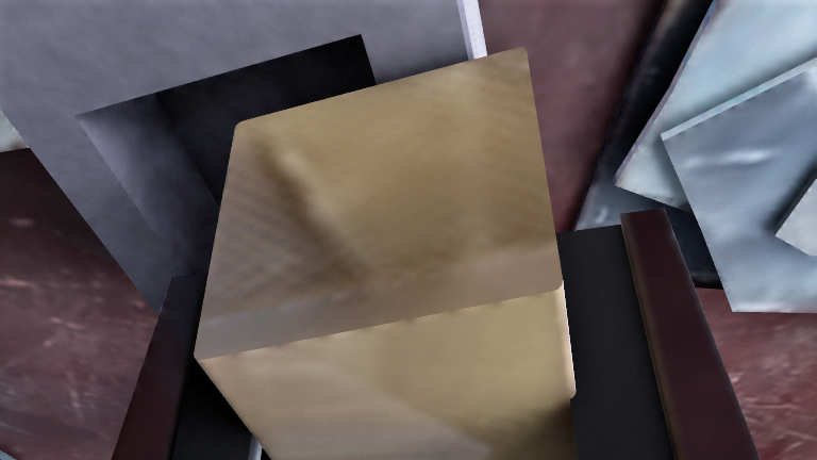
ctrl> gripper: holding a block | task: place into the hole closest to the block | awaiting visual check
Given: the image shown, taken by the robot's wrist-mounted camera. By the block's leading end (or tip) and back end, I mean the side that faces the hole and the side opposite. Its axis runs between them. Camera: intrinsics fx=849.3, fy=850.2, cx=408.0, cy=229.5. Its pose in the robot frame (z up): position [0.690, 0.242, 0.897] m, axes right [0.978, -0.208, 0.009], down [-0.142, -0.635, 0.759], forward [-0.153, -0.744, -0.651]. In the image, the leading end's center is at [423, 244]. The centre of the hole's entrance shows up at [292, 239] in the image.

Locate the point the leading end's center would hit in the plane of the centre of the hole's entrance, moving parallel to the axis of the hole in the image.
[423, 235]
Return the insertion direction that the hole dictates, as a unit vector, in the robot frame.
[0.00, 0.00, -1.00]
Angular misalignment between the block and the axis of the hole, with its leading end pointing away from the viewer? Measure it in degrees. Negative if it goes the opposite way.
0
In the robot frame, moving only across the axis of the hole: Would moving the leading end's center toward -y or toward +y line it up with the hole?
+y
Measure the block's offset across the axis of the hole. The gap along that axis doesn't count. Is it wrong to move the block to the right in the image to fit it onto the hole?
Yes
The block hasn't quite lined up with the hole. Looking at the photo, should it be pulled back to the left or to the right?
It should be pulled back to the left.
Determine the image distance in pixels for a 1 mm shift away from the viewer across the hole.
5.3
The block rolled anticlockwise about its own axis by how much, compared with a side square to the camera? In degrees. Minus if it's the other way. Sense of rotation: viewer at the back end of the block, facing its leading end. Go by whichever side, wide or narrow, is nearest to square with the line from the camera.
10
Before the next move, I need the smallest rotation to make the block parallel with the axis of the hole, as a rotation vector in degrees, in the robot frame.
[0, 0, 0]
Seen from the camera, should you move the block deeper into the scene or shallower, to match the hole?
Deeper
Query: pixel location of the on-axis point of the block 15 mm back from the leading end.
[426, 351]
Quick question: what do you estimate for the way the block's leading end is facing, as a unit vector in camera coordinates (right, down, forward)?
[-0.01, -0.76, 0.65]
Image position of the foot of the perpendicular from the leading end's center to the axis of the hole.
[291, 248]
